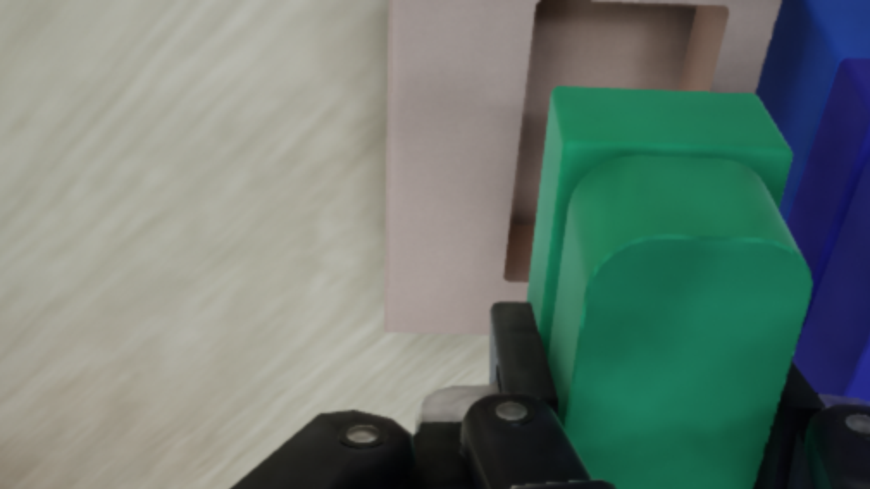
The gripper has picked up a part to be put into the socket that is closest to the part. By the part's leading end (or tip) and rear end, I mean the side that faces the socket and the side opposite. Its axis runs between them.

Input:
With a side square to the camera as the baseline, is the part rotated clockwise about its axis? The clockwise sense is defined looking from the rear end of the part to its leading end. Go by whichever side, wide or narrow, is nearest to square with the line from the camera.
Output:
yes

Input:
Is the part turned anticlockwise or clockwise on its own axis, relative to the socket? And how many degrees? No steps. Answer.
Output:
0°

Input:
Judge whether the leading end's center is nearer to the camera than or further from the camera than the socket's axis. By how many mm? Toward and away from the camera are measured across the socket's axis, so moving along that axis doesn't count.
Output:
0.2 mm nearer

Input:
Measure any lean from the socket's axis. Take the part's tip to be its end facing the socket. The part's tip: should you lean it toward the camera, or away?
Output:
toward

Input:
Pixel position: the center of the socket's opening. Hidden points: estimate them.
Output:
[605, 158]

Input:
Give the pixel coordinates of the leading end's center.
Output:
[625, 262]

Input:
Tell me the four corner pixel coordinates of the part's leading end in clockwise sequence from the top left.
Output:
[550, 84], [761, 93], [686, 407], [514, 400]

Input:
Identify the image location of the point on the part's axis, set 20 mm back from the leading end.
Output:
[645, 337]

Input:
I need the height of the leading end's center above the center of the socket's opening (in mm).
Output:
29.6

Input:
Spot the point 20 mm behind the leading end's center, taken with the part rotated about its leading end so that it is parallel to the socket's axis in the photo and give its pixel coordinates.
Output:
[644, 349]

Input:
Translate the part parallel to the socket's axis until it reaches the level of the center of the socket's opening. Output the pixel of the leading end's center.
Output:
[602, 158]

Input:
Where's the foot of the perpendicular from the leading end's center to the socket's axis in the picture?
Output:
[628, 262]
